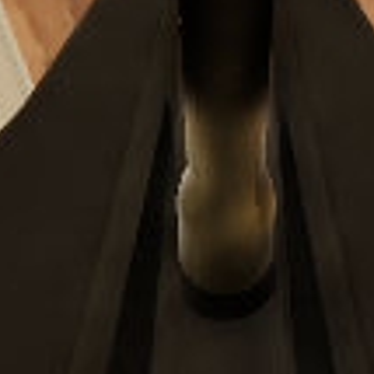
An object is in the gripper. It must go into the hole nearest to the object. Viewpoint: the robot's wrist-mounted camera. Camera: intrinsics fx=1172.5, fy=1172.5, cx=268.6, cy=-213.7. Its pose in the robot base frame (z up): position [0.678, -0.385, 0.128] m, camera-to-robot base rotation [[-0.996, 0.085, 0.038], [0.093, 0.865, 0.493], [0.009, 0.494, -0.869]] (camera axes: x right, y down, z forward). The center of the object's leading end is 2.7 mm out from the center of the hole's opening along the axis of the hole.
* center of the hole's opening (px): (228, 275)
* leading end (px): (226, 255)
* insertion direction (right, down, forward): [0.09, 0.87, 0.49]
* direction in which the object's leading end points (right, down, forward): [-0.02, 0.84, 0.54]
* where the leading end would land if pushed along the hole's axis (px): (228, 272)

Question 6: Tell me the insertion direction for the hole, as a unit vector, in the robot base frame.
[0.00, 1.00, 0.00]

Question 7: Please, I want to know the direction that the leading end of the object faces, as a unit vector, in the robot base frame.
[0.11, 0.99, -0.05]

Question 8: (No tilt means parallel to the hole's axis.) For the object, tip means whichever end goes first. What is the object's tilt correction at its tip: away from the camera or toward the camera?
The tip needs 4° toward the camera.

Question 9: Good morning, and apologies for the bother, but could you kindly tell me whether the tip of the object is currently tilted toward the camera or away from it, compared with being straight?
Away

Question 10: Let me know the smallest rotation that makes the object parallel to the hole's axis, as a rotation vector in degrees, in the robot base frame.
[3, 0, 6]

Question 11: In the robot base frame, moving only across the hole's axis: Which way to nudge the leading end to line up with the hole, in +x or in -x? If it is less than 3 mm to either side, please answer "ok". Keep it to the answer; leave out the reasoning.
ok

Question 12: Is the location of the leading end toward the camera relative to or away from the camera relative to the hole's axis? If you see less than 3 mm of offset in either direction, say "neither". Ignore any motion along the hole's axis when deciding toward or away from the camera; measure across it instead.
neither
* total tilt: 7°
